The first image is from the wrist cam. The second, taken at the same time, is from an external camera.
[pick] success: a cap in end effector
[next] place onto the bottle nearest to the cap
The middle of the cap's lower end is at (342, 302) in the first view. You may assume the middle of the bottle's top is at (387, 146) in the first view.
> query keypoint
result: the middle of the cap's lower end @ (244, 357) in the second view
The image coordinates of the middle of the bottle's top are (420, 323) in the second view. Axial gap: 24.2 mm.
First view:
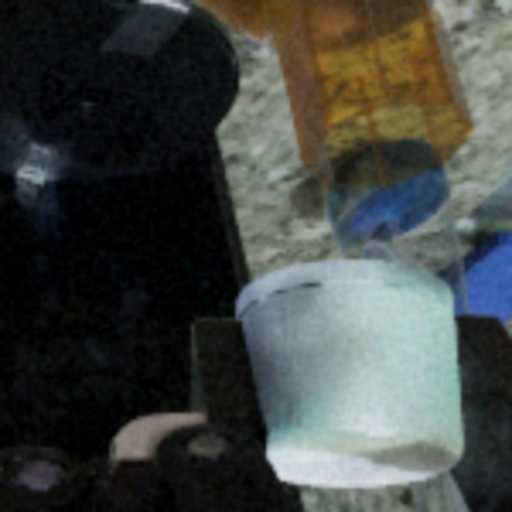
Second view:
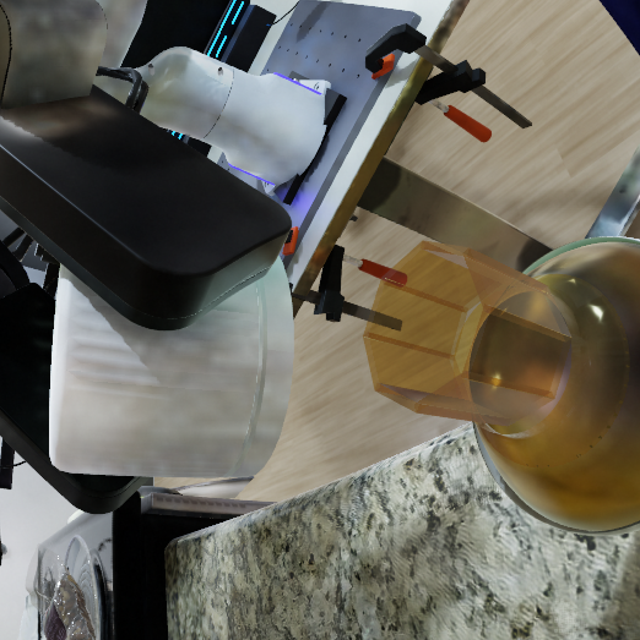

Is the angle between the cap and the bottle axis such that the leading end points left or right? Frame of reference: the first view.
right
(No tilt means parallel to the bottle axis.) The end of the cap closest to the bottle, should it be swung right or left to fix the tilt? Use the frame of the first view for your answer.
It should be swung left.
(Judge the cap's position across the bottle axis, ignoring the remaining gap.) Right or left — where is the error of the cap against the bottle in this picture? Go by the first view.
Left
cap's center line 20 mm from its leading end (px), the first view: (345, 431)
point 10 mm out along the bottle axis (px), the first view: (401, 202)
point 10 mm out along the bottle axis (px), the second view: (369, 307)
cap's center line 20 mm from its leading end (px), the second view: (91, 346)
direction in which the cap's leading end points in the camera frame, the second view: [0.88, 0.10, 0.46]
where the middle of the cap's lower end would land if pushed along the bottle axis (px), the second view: (382, 385)
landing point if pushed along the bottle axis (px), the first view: (312, 164)
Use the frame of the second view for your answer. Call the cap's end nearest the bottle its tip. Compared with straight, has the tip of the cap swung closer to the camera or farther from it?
closer
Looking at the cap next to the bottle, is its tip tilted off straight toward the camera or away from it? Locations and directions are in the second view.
Its tip is tilted off toward the camera.
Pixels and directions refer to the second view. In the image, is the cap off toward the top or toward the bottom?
Bottom
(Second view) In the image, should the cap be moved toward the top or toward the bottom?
Top
